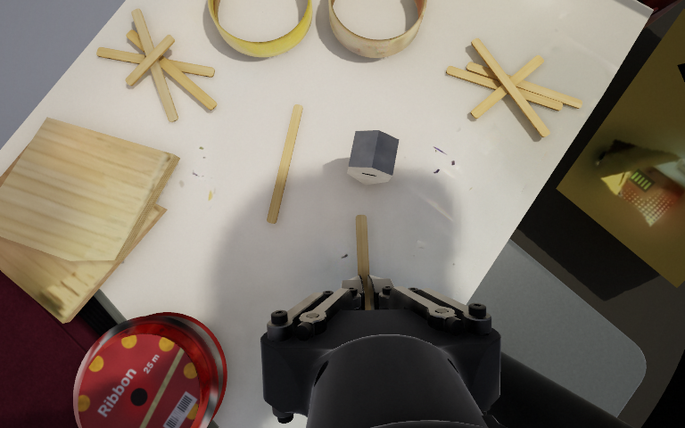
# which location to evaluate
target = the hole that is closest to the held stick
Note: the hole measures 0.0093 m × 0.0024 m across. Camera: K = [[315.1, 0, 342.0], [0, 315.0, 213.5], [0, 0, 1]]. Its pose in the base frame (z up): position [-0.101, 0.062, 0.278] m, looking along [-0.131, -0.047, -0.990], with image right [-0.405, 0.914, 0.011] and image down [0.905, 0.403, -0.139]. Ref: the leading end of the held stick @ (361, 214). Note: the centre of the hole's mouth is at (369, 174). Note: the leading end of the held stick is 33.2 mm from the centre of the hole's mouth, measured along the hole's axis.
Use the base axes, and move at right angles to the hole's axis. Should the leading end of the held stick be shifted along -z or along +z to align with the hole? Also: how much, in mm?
Hard to tell from this view: probably between 6.0 mm -z and 6.0 mm +z. I'd look again from closer, or from another side.
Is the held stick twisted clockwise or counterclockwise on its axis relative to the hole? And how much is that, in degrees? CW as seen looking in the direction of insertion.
Unclear from this view: somewhere between 10.0° clockwise and 32.0° counterclockwise. I'd look again from closer, or from another side.
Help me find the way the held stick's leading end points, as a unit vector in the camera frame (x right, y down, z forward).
[-0.04, -0.99, 0.17]
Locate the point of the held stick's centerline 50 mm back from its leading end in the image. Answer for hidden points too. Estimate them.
(364, 281)
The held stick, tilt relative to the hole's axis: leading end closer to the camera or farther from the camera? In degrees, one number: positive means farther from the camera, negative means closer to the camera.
1.1
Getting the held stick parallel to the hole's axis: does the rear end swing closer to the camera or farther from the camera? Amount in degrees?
farther, 1.1°
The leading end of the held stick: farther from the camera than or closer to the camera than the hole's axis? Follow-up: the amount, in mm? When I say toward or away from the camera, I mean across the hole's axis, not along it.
Unclear from this view: probably between 7.0 mm closer and 5.0 mm farther. A closer look or another angle would help.
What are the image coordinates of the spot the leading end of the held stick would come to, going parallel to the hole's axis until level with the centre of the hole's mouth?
(368, 173)
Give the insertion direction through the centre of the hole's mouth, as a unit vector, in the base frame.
[-0.98, -0.22, 0.00]
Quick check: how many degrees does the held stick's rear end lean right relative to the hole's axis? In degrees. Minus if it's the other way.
13.4
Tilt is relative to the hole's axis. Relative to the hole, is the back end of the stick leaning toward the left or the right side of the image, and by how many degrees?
Toward the right side, 13.4 degrees
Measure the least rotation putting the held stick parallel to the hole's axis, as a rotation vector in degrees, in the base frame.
[0, 2, -13]
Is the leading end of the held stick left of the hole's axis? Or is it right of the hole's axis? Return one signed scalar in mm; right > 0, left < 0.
-0.2
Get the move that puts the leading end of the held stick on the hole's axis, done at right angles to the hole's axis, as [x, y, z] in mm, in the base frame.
[-0.1, 0.3, -2.7]
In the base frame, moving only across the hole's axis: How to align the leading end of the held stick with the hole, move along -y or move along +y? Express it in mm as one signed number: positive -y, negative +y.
-0.3
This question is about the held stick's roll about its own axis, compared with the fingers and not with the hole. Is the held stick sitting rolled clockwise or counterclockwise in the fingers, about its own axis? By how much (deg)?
Hard to tell from this view: probably between 12.0° clockwise and 30.0° counterclockwise. A closer look or another angle would help.
